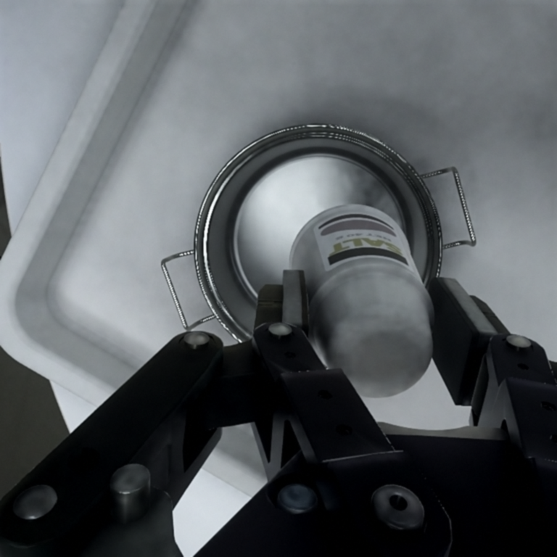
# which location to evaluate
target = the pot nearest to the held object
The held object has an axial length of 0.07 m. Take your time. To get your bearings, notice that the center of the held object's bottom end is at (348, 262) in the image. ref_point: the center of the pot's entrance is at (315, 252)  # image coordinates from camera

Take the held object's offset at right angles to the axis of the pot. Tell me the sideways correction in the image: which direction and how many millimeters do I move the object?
Left, 13.3 mm

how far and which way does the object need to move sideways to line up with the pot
13.3 mm left

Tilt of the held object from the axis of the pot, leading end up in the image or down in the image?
up

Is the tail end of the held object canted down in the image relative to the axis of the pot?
yes

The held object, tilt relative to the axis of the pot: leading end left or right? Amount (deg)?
left, 6°

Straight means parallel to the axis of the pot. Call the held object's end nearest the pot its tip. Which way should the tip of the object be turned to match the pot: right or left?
Right

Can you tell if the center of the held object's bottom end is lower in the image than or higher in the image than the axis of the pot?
lower

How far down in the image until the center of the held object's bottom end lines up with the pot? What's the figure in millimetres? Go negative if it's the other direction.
-2.6
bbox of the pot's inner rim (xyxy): [197, 128, 437, 366]
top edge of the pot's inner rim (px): (316, 127)
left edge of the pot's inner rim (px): (197, 250)
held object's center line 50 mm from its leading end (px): (369, 324)
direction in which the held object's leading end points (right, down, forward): [0.00, -0.39, 0.92]
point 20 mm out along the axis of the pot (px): (313, 258)

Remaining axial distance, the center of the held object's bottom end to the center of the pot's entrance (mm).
Hard to tell when looking along the axis: probably 0 to 19 mm. A side view would help.
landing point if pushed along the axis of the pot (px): (348, 259)
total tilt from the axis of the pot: 15°
